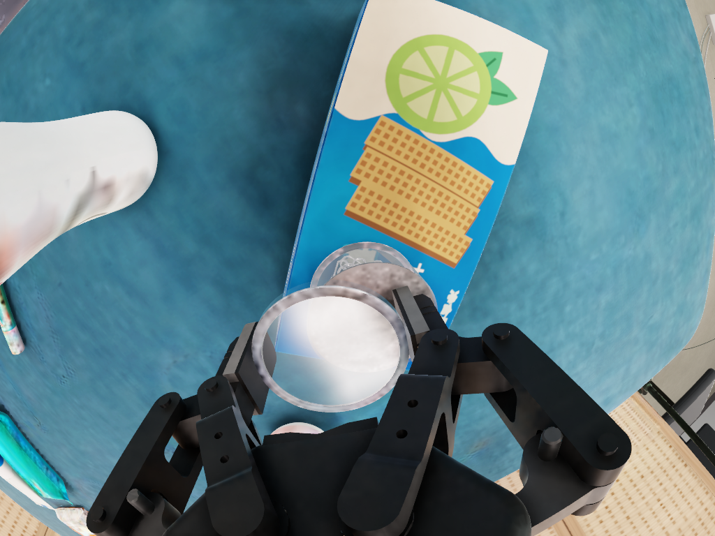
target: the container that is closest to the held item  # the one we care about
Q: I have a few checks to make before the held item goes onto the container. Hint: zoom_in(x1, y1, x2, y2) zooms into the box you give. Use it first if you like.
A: zoom_in(130, 126, 540, 536)
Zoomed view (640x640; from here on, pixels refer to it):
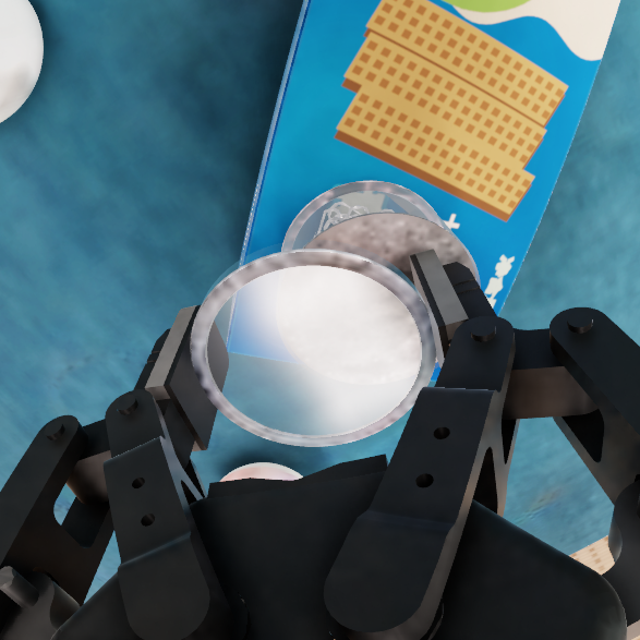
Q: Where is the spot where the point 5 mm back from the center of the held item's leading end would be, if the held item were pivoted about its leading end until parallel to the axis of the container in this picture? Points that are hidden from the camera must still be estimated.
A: x=314, y=359
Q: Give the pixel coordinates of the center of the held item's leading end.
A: x=313, y=347
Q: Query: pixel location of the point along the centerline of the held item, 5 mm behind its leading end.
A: x=313, y=359
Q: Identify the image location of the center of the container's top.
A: x=380, y=307
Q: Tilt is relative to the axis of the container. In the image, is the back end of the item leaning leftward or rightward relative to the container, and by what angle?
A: Leftward, 3°
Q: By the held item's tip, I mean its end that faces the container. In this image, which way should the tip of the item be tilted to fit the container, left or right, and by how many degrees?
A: Left, 3 degrees
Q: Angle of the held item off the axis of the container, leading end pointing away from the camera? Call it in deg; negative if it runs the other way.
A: 1
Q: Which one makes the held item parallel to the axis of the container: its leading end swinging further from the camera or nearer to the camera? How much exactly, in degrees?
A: nearer, 1°
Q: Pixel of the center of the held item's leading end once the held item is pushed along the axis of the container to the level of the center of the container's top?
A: x=310, y=314
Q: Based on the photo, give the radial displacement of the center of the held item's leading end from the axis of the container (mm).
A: 20 mm
